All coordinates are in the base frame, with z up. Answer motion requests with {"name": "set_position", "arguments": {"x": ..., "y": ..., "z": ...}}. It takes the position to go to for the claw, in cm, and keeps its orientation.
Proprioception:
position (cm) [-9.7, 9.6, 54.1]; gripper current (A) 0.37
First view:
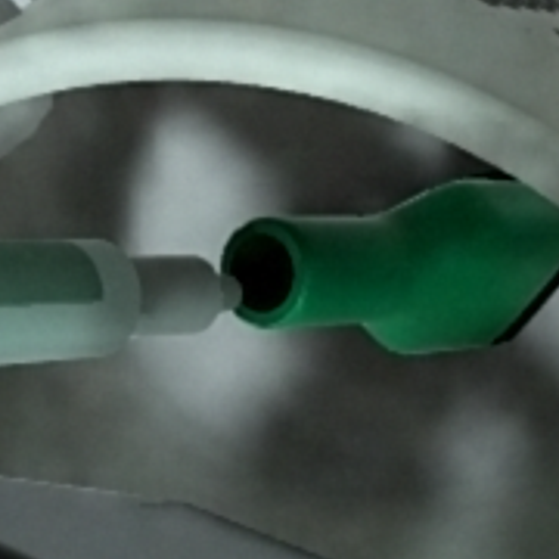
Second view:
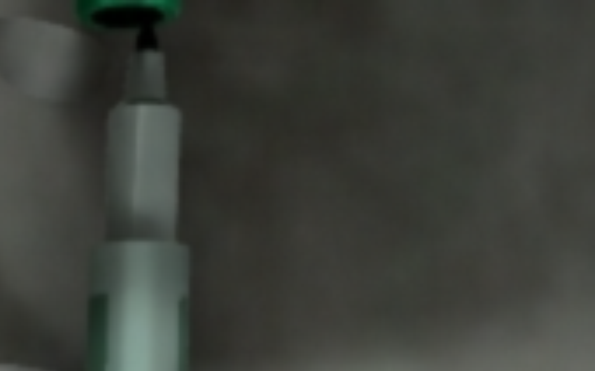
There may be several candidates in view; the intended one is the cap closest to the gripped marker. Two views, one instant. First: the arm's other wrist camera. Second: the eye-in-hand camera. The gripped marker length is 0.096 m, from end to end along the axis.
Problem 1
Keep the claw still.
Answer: {"name": "set_position", "arguments": {"x": -9.7, "y": 9.6, "z": 54.1}}
